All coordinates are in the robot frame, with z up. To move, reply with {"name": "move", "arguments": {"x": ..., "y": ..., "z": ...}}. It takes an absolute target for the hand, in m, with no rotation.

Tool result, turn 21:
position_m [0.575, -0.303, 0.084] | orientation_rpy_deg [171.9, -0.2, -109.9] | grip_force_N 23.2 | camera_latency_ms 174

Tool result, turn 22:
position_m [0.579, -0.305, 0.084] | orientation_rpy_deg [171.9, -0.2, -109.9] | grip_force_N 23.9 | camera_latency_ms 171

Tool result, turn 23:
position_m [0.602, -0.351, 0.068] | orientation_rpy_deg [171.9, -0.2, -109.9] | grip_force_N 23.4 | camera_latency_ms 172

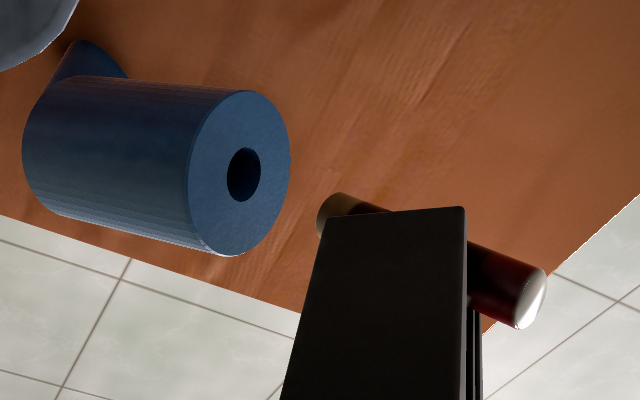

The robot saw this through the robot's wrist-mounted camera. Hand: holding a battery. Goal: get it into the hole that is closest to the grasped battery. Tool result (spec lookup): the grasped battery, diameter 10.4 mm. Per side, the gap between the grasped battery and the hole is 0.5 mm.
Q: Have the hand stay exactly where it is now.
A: {"name": "move", "arguments": {"x": 0.602, "y": -0.351, "z": 0.068}}
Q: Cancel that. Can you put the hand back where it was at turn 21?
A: {"name": "move", "arguments": {"x": 0.575, "y": -0.303, "z": 0.084}}
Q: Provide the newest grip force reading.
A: 23.4 N
